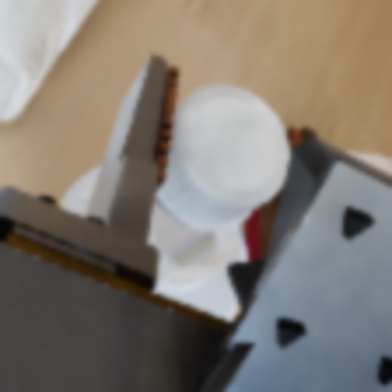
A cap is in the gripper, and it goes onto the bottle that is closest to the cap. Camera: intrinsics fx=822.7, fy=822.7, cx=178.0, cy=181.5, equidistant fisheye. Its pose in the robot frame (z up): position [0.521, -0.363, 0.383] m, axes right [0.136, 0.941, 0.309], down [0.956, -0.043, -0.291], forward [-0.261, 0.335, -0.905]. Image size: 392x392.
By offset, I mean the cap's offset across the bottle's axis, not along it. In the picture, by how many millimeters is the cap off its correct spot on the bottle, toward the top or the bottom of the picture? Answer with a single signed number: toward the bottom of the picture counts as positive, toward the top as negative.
-9.8 mm
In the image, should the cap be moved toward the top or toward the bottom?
Bottom
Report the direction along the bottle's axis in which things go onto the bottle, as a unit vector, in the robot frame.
[0.00, 0.00, -1.00]
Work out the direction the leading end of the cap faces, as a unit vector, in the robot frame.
[0.00, -0.11, -0.99]
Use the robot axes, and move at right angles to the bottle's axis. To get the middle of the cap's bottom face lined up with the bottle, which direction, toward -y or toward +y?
+y
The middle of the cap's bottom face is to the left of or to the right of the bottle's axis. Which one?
Left
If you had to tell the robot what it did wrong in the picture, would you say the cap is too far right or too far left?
I'd say it's too far left.
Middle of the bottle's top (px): (193,226)
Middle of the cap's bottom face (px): (201,167)
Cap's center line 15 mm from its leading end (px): (231,146)
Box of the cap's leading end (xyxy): [139, 105, 259, 232]
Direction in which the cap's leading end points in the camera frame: [-0.41, 0.29, 0.86]
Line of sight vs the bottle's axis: 24°
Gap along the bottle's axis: 14.3 mm
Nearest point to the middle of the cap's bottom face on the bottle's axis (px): (214,210)
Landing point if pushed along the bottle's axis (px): (181,185)
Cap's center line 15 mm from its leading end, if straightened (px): (225,146)
